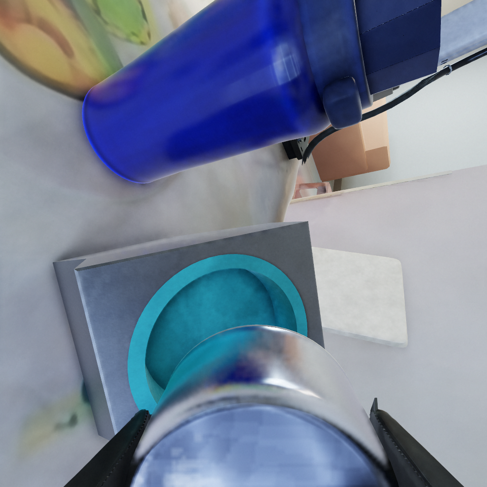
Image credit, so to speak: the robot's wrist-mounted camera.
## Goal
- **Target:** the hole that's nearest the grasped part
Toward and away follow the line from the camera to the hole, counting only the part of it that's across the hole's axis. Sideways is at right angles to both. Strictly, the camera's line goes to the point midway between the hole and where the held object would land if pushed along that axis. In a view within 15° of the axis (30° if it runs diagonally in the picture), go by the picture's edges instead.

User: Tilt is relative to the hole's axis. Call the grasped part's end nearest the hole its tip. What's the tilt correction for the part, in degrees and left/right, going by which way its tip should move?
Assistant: 23° left
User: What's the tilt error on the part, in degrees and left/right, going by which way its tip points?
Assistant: 23° right
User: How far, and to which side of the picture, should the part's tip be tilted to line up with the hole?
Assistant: 23° to the left
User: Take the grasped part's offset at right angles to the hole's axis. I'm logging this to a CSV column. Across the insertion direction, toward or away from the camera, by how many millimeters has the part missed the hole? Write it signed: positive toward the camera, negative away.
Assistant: -11.7
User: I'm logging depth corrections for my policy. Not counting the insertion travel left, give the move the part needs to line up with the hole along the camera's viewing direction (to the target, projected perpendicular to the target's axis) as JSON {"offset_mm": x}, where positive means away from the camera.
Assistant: {"offset_mm": -11.7}
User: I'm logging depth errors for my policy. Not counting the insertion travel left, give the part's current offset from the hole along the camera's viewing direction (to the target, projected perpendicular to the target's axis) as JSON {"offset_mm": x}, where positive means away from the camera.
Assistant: {"offset_mm": 11.7}
